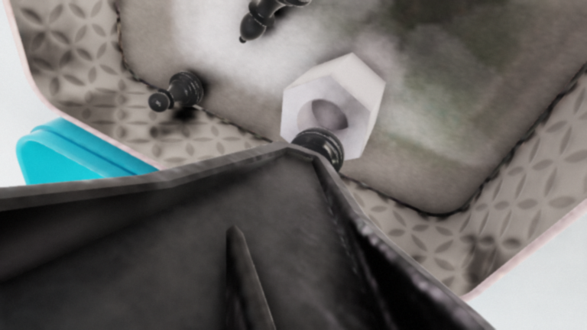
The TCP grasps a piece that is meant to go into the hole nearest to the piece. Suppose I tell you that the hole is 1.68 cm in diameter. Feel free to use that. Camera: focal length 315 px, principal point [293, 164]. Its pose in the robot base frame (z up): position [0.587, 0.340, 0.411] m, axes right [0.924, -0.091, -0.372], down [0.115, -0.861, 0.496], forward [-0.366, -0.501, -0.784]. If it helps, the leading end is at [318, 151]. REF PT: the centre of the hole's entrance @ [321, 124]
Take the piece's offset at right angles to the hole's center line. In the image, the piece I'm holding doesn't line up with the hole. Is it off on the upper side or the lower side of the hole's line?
lower
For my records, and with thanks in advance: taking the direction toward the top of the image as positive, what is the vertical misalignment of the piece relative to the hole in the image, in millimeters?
-3.3 mm
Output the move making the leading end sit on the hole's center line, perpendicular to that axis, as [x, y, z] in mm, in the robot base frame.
[-2.4, 3.5, 0.0]
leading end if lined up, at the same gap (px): [310, 139]
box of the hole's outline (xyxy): [296, 98, 348, 148]
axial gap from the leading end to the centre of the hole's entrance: 11.1 mm
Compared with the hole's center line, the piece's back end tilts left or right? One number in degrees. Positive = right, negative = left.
0
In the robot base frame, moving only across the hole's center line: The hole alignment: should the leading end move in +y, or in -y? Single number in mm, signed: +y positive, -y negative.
3.5
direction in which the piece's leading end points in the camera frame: [0.38, -0.50, 0.78]
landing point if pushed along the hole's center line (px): [329, 135]
